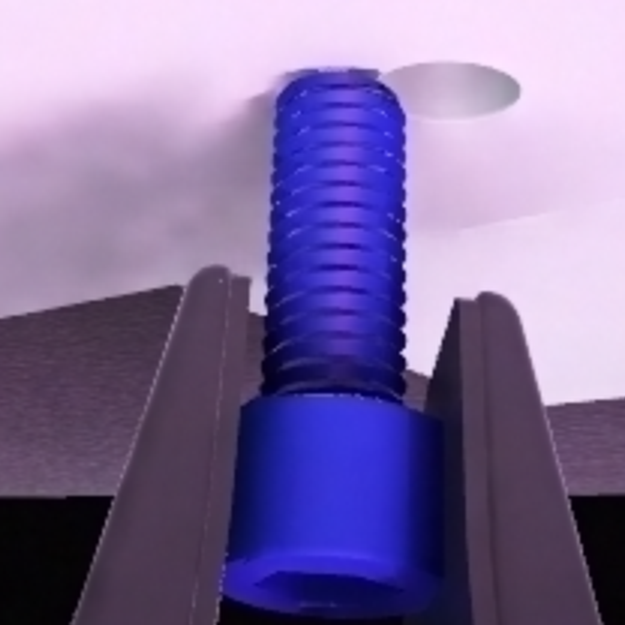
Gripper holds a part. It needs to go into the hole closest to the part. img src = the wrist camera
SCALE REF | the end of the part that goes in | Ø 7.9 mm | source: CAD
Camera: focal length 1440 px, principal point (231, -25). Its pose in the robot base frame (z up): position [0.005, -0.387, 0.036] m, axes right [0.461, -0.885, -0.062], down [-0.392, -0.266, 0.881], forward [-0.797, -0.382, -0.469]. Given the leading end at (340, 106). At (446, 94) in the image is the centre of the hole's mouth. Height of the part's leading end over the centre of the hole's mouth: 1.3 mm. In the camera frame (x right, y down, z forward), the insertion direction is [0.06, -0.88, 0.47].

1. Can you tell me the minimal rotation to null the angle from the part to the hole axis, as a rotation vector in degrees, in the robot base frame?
[4, -7, 0]
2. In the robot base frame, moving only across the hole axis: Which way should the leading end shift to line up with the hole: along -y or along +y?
-y
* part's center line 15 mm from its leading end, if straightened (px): (333, 354)
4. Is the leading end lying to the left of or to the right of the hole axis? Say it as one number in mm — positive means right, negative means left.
-6.4
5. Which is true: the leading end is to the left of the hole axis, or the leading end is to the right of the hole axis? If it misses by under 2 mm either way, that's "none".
left
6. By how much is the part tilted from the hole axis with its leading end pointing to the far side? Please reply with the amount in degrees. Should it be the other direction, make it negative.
8
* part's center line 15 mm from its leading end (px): (334, 342)
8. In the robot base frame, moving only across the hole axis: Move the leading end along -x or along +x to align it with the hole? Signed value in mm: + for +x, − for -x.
2.9
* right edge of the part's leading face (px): (406, 107)
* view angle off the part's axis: 59 degrees
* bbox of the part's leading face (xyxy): [275, 72, 405, 138]
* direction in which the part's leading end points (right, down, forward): [0.07, -0.81, 0.59]
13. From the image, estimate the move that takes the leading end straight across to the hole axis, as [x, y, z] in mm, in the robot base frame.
[2.9, -5.7, 0.0]
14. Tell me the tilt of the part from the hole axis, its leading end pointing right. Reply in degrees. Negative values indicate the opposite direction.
0
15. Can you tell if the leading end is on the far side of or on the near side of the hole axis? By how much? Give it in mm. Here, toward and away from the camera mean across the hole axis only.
0.7 mm to the near side
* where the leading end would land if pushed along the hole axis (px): (341, 87)
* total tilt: 8 degrees
